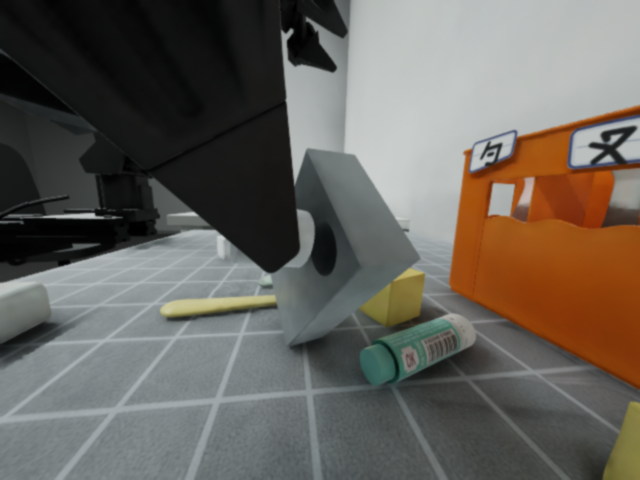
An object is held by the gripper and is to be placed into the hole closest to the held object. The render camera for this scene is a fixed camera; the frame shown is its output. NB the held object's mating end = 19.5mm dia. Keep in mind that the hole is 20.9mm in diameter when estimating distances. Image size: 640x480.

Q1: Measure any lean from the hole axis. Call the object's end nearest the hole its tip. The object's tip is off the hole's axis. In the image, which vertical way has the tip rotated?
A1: Down
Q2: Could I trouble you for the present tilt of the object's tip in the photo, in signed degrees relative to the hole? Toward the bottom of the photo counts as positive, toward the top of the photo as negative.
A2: +10°
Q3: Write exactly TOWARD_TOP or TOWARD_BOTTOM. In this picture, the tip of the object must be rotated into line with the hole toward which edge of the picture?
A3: TOWARD_TOP
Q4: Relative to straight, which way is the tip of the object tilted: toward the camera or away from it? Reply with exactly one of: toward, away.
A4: away
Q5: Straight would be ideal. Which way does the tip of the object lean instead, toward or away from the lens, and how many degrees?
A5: Away from the lens, 3°
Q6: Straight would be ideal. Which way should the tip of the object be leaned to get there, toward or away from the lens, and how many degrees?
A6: Toward the lens, 3°
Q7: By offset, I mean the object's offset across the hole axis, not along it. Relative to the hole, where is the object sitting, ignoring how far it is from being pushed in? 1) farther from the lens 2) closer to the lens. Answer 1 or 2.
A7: 2
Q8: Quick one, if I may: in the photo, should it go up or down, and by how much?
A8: Down, 3.7 mm
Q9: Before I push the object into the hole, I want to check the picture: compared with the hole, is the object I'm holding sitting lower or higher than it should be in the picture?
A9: higher
